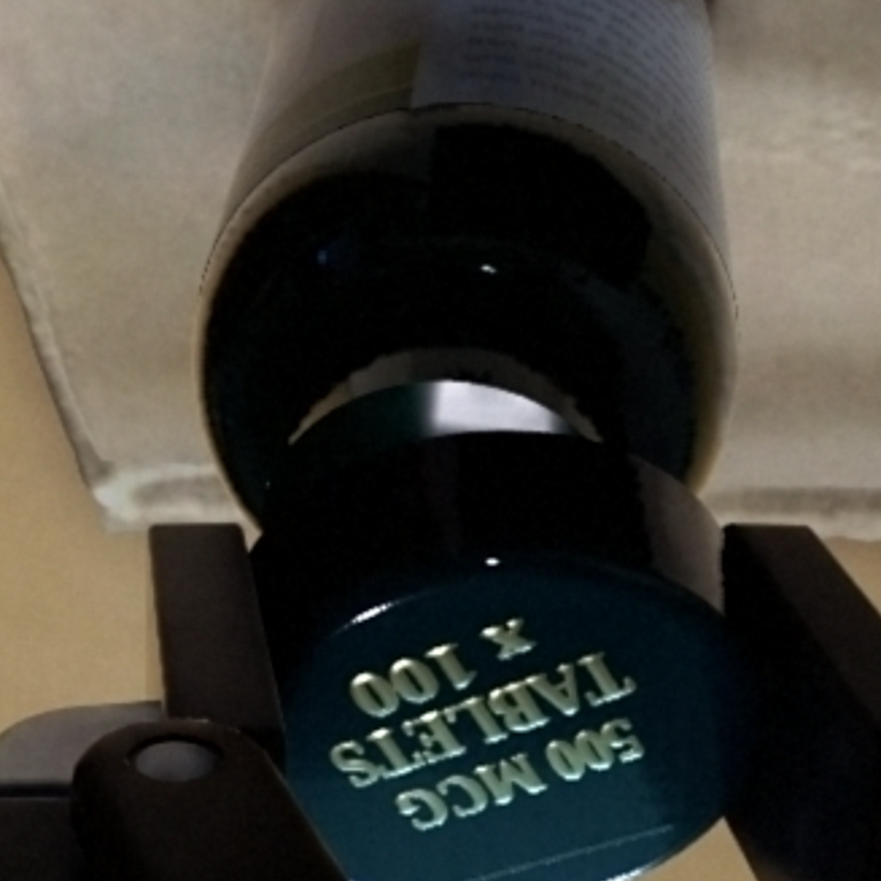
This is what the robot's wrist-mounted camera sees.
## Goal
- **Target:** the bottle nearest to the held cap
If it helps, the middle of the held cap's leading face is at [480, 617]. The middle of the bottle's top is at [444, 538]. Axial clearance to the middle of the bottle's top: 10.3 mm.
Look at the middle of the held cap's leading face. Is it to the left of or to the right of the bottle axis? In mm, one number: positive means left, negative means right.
-3.3

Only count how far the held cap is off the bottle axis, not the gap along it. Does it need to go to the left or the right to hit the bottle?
left

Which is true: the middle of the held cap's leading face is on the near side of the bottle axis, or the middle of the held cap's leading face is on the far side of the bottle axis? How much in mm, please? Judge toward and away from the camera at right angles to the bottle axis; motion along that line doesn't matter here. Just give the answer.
0.1 mm to the near side

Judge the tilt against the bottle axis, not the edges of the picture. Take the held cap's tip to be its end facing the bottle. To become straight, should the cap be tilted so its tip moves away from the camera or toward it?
It should be tilted so its tip moves away from the camera.

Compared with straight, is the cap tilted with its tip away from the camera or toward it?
It's tilted with its tip toward the camera.

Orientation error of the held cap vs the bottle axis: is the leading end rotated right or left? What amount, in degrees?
8° left
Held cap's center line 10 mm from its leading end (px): [494, 713]
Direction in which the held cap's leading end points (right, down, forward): [0.01, -0.65, 0.76]
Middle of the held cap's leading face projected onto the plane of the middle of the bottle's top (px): [485, 540]
